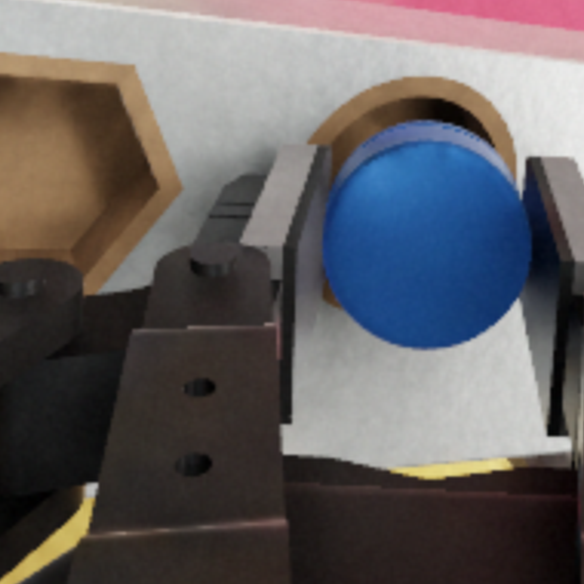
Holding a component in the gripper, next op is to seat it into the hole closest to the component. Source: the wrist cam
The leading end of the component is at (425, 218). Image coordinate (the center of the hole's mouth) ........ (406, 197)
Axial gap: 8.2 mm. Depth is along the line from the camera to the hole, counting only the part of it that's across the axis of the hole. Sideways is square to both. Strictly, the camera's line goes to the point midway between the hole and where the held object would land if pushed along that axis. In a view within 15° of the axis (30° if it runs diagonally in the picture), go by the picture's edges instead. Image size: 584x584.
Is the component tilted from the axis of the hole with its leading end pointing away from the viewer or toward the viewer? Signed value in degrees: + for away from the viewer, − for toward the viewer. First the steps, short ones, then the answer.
Leading end at (425, 218)
10 mm back along its center line: (425, 234)
If it were straight, that would be at (454, 248)
The difference has a component of 25.2 px toward the viewer
At about 5.57 px/mm, that's 25.2 / 5.57 = 4.5 mm
Its tail end leans asin(4.5 / 10) = 27° that way, so its leading end points away from the viewer
Answer: 27
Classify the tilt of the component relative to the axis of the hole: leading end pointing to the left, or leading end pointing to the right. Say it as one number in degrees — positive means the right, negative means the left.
9
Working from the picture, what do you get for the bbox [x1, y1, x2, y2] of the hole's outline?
[304, 96, 499, 296]
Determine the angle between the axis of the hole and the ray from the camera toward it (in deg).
35°
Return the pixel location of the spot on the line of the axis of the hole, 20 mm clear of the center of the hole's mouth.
(462, 256)
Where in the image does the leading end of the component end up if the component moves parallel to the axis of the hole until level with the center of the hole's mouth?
(403, 195)
